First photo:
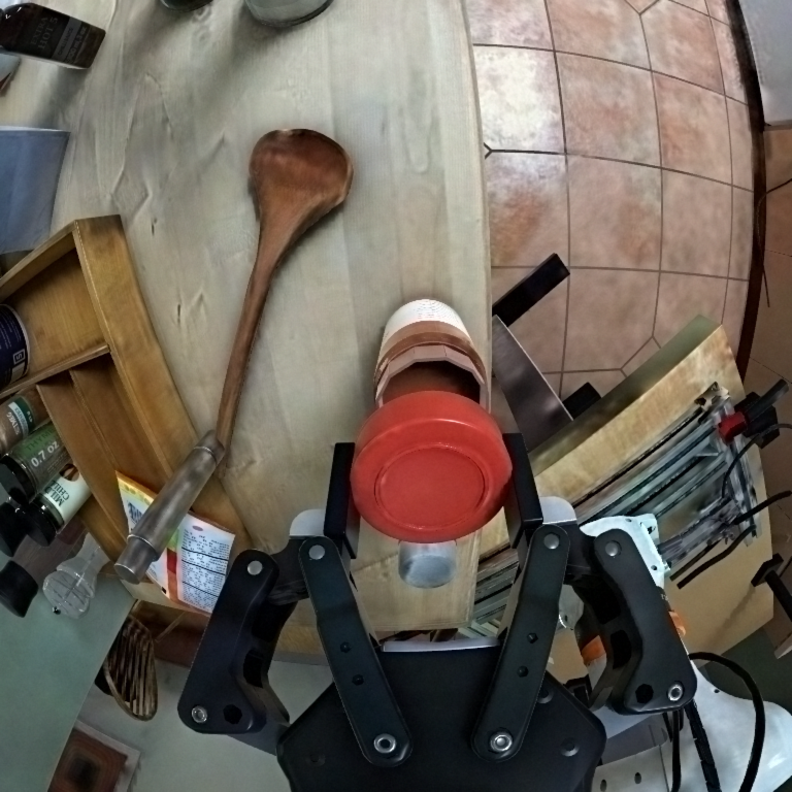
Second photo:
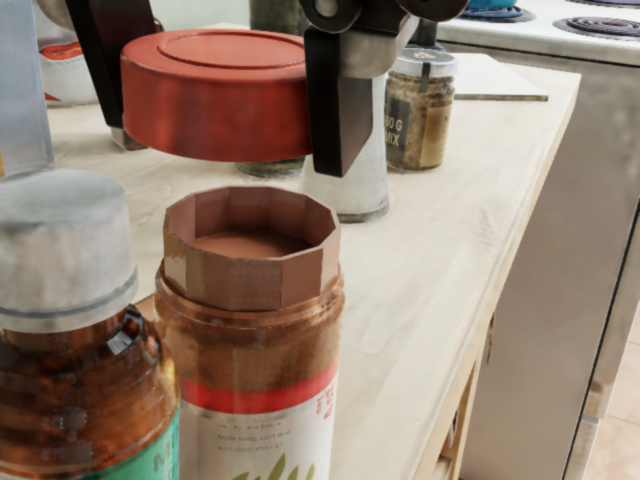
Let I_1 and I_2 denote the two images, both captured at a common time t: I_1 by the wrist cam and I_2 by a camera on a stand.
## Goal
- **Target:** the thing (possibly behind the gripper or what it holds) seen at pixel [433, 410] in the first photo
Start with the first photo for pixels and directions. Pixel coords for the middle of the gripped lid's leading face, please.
[429, 458]
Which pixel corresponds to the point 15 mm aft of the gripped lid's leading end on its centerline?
[431, 484]
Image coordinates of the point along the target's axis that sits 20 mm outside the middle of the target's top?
[435, 435]
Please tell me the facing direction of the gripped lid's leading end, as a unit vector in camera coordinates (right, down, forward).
[0.02, -0.45, 0.89]
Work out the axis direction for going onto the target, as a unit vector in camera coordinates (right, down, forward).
[0.03, -0.45, 0.89]
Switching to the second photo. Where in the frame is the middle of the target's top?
[253, 218]
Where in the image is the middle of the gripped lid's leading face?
[235, 123]
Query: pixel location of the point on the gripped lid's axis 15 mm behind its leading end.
[236, 65]
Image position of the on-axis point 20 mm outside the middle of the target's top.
[254, 150]
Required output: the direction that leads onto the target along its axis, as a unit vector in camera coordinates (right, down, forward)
[-0.06, 0.89, 0.45]
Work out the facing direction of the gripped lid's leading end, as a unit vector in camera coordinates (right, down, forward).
[-0.07, 0.88, 0.46]
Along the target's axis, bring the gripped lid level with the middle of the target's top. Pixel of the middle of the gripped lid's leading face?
[235, 221]
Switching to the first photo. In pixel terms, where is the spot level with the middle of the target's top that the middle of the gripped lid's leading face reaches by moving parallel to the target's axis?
[426, 420]
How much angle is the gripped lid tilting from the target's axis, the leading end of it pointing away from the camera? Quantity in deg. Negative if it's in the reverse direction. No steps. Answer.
0
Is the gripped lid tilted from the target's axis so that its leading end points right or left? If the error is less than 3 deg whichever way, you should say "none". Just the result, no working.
none
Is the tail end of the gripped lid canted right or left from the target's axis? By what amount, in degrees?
right, 1 deg
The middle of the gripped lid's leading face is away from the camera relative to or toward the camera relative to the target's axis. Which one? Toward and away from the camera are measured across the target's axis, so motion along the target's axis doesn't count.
away
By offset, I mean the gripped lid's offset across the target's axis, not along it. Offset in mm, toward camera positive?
-4 mm
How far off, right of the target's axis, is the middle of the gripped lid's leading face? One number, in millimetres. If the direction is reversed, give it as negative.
-3
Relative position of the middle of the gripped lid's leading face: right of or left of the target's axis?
left
